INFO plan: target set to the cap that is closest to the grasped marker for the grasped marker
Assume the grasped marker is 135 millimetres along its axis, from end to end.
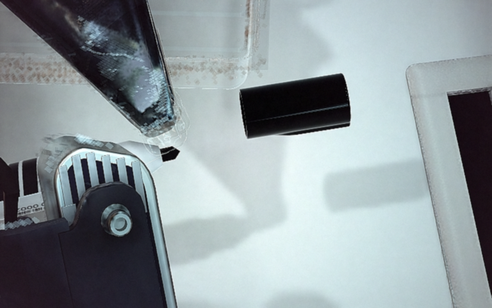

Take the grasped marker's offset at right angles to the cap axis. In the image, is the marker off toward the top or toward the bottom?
Bottom
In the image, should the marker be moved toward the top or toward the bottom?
Top
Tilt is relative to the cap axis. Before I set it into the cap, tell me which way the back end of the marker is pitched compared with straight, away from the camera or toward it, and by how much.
Toward the camera by 4°
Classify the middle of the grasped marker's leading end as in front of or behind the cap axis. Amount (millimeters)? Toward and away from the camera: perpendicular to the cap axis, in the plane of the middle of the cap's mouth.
Hard to tell from this view: somewhere between 15 mm in front and 6 mm behind. A closer look or another angle would help.
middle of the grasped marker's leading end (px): [180, 151]
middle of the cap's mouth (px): [243, 114]
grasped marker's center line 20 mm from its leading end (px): [114, 166]
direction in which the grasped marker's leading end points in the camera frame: [0.97, -0.23, 0.13]
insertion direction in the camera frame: [0.99, -0.16, 0.06]
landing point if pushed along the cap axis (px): [246, 140]
